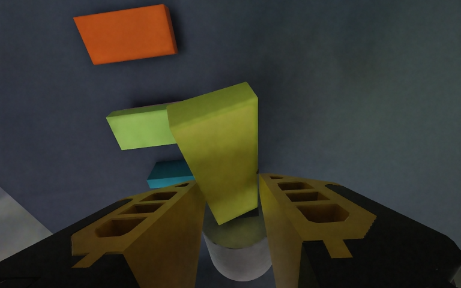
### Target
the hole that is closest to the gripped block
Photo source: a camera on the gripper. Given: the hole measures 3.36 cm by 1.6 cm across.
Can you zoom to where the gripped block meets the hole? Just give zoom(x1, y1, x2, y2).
zoom(50, 18, 320, 288)
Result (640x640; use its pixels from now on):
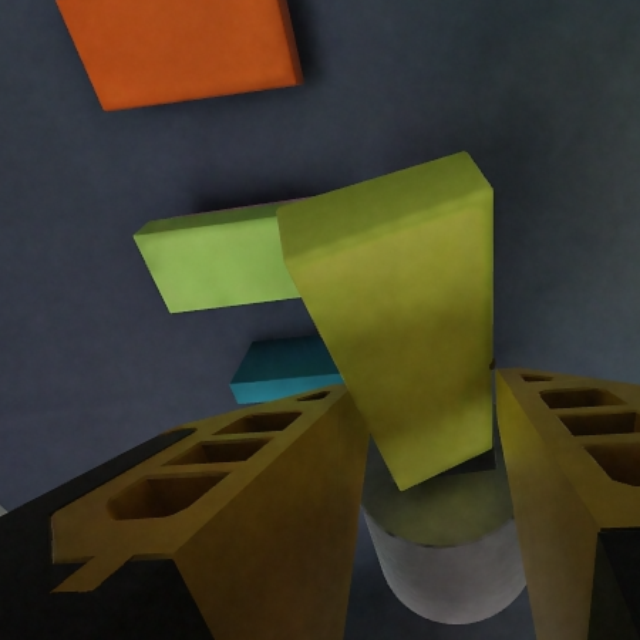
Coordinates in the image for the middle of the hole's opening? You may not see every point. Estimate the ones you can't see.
[443, 456]
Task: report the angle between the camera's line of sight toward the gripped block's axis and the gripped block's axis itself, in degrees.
21°
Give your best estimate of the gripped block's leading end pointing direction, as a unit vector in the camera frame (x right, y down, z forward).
[0.11, 0.64, 0.76]
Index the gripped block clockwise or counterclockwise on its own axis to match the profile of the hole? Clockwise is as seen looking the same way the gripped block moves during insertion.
clockwise
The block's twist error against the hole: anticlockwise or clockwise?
The twist error is anticlockwise.
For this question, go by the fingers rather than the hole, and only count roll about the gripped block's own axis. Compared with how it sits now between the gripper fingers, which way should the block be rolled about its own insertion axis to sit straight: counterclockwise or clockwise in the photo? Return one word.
clockwise
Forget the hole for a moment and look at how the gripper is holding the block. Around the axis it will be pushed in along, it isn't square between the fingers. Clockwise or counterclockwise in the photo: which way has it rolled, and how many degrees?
counterclockwise, 20 degrees
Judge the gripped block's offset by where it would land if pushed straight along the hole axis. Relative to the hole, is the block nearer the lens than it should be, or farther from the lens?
Nearer
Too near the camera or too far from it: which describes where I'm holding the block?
Too near the camera.
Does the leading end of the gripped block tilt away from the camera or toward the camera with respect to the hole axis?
away
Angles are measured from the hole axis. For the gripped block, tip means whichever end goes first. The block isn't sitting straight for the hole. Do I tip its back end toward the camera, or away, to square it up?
Away
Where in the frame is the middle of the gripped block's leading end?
[441, 451]
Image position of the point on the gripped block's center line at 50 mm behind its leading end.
[421, 364]
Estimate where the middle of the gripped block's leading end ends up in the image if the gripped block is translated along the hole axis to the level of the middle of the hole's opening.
[444, 468]
